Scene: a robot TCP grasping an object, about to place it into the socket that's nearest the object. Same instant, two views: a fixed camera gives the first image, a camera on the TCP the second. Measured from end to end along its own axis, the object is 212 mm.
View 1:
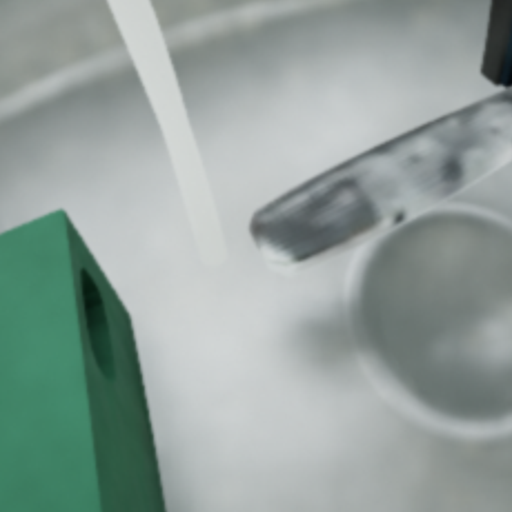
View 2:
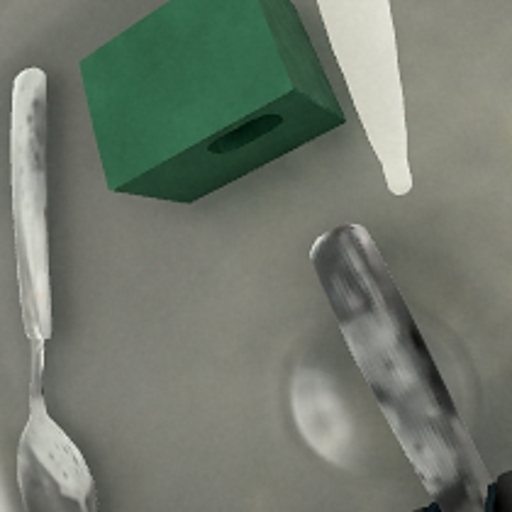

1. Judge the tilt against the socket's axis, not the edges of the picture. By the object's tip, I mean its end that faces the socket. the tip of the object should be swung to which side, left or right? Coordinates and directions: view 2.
right
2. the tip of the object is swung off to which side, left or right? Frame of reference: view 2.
left
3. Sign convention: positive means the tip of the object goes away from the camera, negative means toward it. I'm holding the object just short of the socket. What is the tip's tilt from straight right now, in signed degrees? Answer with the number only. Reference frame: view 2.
7
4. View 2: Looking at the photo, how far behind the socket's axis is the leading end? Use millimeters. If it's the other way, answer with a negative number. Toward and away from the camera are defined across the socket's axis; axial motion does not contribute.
3
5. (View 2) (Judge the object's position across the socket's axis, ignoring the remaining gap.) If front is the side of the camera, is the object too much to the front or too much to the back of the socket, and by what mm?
Too much to the back, 3 mm.
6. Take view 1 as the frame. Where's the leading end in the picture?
(258, 248)
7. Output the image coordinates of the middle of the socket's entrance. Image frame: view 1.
(98, 323)
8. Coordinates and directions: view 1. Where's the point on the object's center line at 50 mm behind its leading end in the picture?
(465, 144)
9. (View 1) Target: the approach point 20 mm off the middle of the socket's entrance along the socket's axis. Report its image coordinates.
(212, 285)
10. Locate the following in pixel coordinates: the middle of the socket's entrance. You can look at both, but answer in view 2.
(245, 134)
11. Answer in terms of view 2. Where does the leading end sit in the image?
(332, 232)
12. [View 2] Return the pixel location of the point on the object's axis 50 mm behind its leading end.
(424, 418)
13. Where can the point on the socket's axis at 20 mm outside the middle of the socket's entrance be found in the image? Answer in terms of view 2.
(272, 206)
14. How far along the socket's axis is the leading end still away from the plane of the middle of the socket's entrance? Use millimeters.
31 mm
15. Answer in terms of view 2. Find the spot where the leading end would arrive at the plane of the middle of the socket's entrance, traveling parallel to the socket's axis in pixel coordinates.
(288, 122)
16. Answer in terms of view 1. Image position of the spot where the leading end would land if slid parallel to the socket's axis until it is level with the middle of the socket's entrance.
(105, 301)
